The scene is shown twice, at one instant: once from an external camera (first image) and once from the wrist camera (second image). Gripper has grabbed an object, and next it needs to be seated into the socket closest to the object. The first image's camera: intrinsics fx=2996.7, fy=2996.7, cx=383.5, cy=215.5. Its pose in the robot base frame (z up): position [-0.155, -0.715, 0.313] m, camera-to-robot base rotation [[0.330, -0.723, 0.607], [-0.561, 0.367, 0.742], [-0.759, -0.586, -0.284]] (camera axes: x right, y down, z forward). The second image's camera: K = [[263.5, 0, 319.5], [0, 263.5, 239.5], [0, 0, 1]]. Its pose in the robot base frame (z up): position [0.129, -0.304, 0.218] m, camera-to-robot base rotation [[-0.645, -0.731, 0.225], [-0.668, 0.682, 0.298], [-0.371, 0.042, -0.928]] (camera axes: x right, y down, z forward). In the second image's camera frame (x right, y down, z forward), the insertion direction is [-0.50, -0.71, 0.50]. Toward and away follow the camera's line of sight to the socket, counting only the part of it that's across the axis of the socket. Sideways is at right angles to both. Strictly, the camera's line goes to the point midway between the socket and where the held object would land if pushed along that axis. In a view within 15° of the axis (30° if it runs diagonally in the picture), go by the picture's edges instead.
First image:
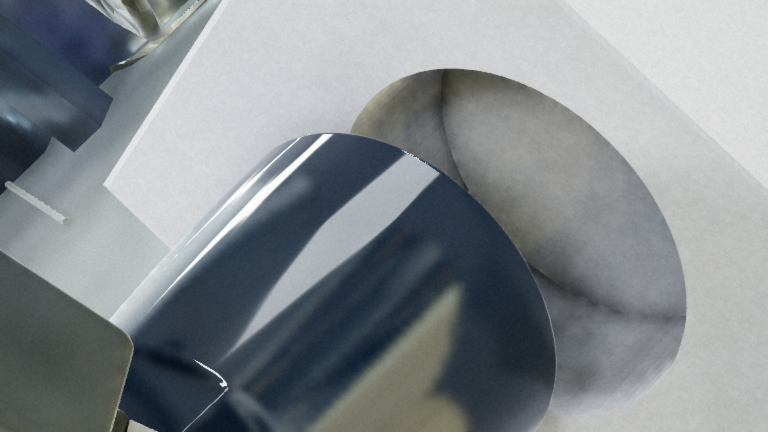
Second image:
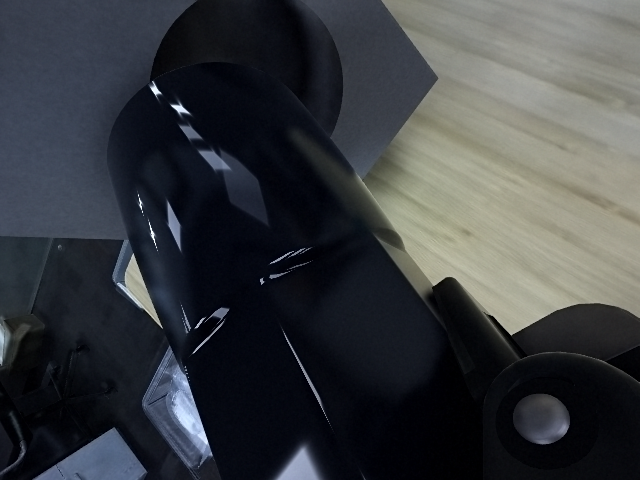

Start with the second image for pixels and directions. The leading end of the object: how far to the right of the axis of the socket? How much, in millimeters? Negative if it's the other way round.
-23.7
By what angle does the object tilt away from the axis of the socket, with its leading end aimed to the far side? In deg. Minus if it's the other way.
1
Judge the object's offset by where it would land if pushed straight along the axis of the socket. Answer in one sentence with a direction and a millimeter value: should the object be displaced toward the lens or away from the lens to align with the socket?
It should be displaced 4.2 mm toward the lens.
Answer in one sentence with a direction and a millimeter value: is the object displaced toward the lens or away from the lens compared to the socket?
It is displaced 4.2 mm away from the lens.
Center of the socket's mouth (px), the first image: (508,246)
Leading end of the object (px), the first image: (392,299)
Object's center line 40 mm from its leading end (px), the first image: (276,408)
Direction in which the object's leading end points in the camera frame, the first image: [0.55, -0.50, 0.67]
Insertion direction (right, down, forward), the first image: [0.55, -0.50, 0.67]
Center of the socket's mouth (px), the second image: (262,116)
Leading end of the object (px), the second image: (229,171)
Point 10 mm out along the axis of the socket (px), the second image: (271,128)
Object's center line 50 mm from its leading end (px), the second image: (281,265)
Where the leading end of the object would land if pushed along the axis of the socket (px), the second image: (220,155)
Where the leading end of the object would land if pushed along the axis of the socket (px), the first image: (424,269)
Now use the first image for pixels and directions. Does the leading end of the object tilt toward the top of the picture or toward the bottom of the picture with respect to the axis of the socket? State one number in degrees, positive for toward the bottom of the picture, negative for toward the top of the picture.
1
